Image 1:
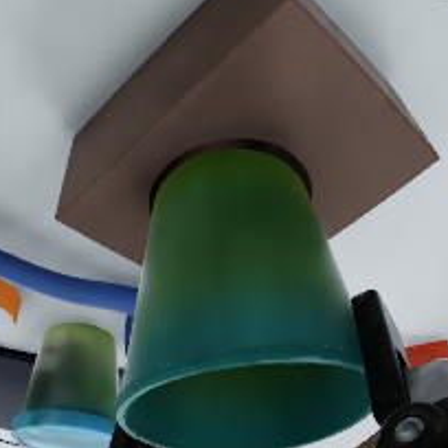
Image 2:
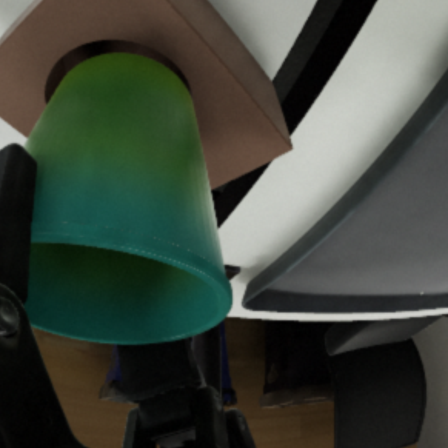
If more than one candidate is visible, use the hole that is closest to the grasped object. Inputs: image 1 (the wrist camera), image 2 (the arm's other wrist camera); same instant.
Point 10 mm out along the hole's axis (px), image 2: (114, 123)
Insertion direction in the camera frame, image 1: [-0.06, -0.59, 0.81]
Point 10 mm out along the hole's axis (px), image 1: (234, 225)
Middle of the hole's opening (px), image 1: (231, 204)
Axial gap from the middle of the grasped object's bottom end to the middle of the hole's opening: 3.2 mm

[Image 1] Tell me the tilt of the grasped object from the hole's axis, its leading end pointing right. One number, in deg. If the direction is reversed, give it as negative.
1
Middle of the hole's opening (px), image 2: (117, 106)
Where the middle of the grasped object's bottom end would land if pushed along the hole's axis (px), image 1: (229, 199)
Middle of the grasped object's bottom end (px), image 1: (230, 205)
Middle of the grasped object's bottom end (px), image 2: (123, 110)
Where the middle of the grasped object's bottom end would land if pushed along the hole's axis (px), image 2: (124, 105)

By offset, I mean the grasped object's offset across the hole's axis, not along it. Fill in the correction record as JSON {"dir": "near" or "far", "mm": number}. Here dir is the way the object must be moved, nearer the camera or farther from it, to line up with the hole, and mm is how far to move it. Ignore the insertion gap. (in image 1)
{"dir": "far", "mm": 2.8}

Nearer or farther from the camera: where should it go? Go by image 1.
farther
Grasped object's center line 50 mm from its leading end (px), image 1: (244, 330)

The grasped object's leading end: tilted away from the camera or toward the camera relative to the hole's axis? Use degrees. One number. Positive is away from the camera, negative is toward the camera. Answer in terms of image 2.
1
